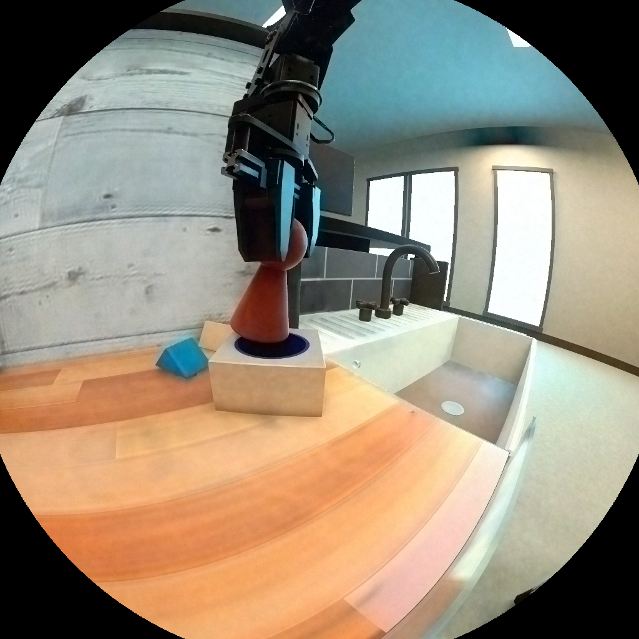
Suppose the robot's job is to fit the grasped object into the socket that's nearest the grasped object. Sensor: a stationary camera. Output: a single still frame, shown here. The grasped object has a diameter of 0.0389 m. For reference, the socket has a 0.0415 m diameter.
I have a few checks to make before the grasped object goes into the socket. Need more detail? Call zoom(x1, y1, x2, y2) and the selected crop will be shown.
zoom(200, 220, 340, 360)
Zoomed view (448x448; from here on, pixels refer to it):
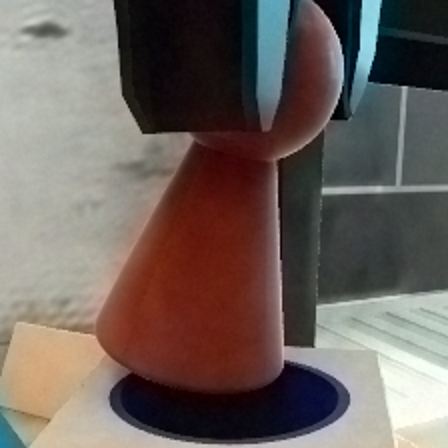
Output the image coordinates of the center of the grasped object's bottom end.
[188, 346]
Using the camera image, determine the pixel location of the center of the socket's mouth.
[229, 393]
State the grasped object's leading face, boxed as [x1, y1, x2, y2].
[93, 305, 281, 397]
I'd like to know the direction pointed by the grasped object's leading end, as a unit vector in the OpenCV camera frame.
[-0.29, 0.90, 0.33]
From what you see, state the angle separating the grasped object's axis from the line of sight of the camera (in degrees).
65
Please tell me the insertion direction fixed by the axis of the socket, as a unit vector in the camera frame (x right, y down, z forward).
[-0.06, 0.96, 0.27]
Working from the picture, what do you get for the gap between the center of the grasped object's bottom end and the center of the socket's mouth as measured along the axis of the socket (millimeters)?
5.3
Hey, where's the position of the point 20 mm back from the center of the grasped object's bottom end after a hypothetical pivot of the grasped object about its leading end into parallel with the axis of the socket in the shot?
[188, 248]
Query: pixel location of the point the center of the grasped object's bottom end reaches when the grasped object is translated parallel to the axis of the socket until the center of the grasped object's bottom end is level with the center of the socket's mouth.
[189, 371]
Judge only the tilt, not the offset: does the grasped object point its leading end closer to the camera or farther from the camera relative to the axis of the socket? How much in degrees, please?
8° farther
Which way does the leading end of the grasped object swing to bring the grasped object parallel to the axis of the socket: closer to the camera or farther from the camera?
closer
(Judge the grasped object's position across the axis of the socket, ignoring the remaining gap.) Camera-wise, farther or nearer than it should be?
Farther
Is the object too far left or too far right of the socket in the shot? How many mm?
Left, 8.0 mm
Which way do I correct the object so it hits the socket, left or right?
right
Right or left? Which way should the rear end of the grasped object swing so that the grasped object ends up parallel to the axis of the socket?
left
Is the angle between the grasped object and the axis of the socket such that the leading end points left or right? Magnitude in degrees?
12° left
